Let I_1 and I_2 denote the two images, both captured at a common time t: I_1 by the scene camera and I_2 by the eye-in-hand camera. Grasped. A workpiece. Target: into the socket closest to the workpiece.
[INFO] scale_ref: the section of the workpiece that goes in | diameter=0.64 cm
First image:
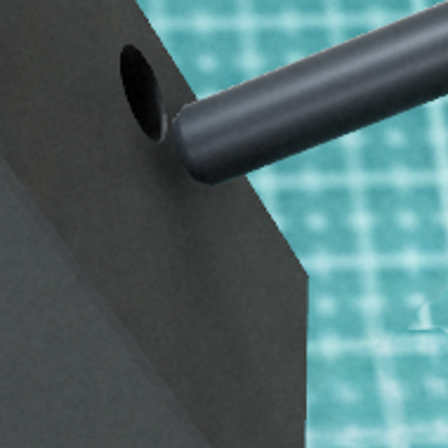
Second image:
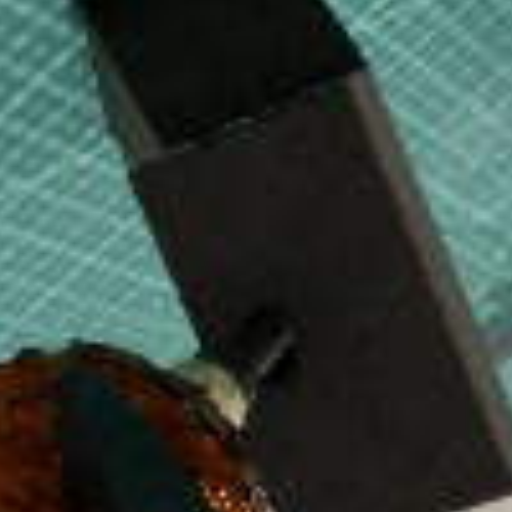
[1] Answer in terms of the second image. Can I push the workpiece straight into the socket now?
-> Not yet. Swing the workpiece's tail end 3° right and 3° up in the image, pivoting on its leading end. Shift the workpiece 0.7 mm left and 5.1 mm down in the image. Then guide it straight in.
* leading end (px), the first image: (188, 150)
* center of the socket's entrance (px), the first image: (143, 93)
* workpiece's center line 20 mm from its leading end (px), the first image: (433, 53)
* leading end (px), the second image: (271, 325)
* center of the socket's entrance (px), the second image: (268, 358)
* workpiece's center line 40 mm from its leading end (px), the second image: (175, 428)
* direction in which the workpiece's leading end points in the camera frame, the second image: [0.29, -0.23, 0.93]
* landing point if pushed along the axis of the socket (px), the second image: (273, 322)
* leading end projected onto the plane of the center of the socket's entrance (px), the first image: (168, 157)
